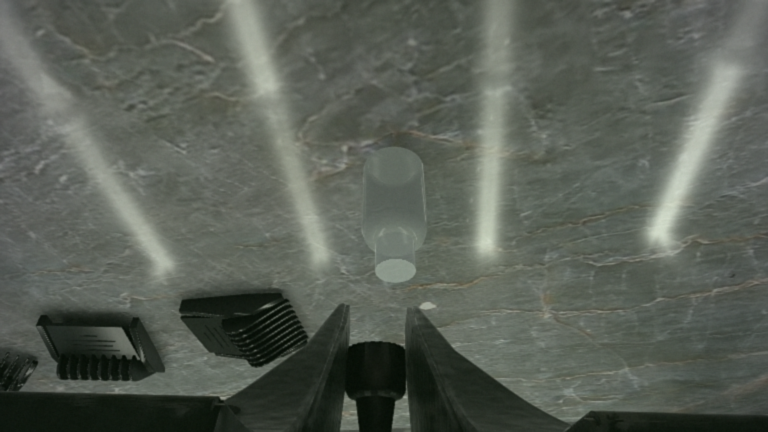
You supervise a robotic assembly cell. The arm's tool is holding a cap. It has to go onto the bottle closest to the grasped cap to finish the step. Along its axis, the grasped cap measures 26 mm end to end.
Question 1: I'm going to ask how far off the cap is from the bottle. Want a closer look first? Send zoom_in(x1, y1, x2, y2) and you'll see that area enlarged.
zoom_in(270, 202, 500, 432)
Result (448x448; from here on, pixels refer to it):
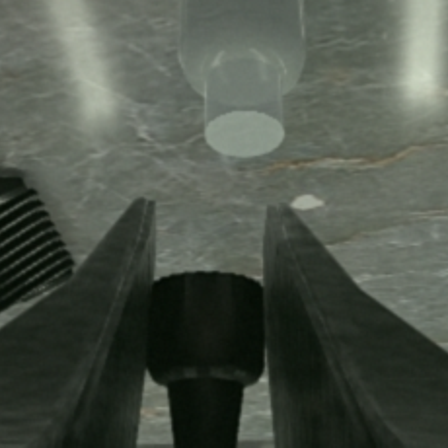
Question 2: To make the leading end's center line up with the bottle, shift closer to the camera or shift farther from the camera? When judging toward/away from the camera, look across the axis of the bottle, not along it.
Closer
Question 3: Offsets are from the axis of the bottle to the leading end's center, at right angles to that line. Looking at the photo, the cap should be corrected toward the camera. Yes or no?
Yes
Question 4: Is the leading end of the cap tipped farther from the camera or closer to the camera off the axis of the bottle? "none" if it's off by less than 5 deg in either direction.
Closer
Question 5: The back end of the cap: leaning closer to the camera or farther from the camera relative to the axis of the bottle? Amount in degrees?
Farther, 11 deg
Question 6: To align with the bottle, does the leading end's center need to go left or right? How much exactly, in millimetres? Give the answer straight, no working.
Right, 5.4 mm
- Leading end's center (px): (206, 287)
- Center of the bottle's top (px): (244, 134)
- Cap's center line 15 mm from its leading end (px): (205, 404)
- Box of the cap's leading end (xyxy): [149, 270, 263, 303]
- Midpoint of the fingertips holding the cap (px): (208, 186)
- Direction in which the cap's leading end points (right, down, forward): [0.00, -0.86, 0.50]
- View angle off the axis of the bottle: 54 deg
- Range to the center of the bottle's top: 15.6 cm
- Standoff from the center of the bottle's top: 23.4 mm
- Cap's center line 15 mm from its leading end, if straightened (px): (205, 397)
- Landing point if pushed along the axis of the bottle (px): (207, 143)
